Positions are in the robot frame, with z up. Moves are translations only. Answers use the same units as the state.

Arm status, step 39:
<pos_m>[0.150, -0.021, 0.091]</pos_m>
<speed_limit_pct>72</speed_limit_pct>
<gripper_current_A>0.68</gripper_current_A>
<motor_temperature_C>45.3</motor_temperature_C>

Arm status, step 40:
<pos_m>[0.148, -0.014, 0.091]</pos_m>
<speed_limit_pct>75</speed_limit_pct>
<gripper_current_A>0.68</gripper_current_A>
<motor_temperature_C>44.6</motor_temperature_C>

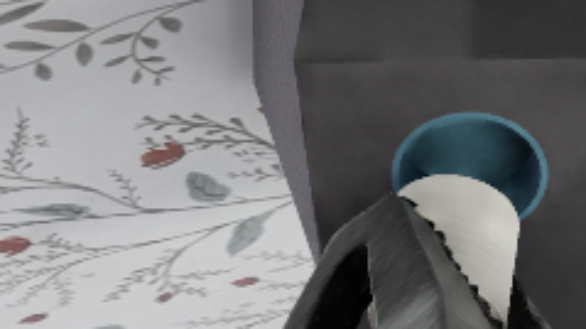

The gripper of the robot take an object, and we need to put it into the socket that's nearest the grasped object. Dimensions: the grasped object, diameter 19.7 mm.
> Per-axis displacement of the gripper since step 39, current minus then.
[-0.002, 0.007, 0.000]

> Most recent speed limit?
75%
